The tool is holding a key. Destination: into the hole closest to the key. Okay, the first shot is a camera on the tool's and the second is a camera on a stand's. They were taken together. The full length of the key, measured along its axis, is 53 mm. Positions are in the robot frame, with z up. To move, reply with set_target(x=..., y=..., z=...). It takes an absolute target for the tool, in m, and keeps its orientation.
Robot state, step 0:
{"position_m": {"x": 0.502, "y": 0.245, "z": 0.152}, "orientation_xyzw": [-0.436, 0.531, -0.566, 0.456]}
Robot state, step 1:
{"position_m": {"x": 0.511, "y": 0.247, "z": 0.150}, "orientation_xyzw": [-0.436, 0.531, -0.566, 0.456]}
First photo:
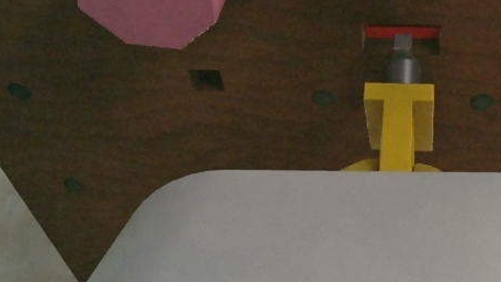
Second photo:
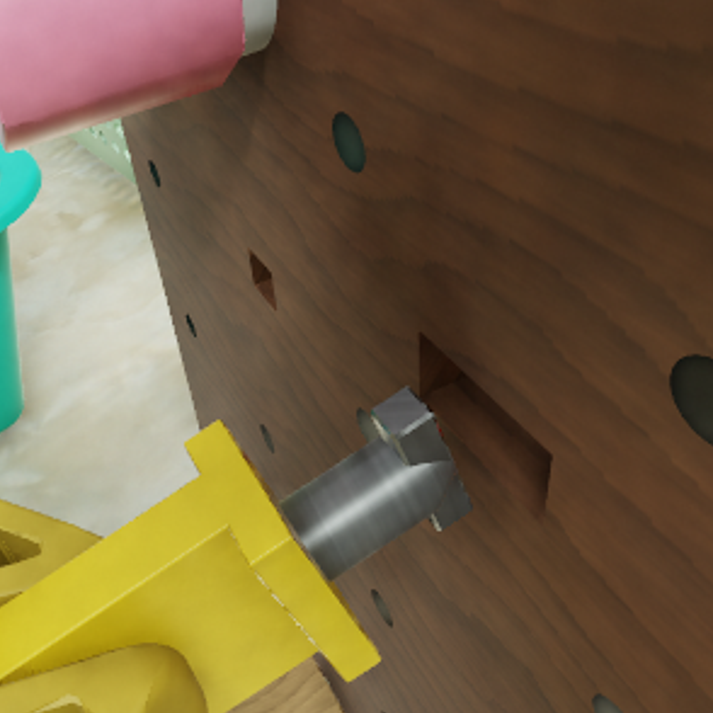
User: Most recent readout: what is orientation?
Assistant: [-0.436, 0.531, -0.566, 0.456]
